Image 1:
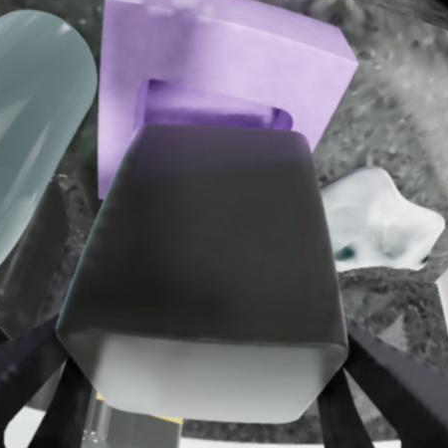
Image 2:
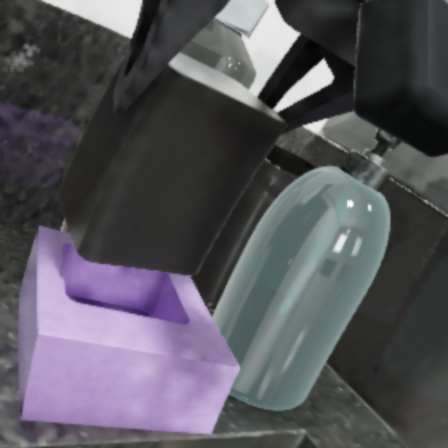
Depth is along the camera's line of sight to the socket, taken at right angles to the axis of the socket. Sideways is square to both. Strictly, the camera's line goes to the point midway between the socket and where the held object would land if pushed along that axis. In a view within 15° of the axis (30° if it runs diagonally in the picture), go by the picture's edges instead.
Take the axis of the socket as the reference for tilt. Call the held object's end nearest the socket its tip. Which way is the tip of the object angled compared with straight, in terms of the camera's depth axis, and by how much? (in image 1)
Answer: Away from the camera, 6°
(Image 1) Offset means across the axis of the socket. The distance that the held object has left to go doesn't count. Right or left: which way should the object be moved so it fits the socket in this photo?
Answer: left
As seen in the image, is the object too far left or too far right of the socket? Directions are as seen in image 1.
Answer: Too far right
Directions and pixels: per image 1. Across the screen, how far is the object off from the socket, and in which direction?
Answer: 9 mm to the right
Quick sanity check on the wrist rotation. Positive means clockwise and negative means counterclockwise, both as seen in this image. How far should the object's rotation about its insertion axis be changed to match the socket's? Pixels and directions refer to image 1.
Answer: 13°
